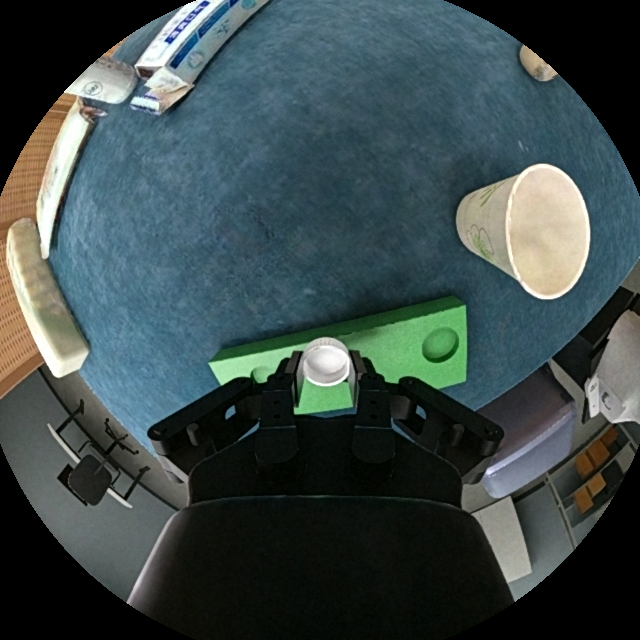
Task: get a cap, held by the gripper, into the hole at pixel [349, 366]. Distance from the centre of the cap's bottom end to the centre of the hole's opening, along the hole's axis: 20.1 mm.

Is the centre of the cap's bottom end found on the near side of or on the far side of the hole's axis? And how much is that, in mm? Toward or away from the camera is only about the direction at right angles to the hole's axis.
21 mm to the near side

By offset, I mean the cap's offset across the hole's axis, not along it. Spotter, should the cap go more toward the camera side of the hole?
No

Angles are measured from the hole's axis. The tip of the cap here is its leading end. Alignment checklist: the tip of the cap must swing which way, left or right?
right

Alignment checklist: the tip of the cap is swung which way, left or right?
left

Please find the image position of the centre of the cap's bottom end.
(326, 355)

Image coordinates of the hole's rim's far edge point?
(347, 382)

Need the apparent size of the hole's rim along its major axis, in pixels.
41

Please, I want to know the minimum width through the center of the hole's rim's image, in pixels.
33

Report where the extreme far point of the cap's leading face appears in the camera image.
(324, 373)

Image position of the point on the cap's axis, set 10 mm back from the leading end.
(326, 364)

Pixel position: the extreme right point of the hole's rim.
(370, 368)

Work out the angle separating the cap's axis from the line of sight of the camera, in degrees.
34

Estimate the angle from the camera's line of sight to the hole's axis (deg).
35

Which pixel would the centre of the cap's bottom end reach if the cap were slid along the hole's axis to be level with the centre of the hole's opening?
(328, 341)

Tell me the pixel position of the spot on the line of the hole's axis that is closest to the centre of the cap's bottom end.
(349, 382)
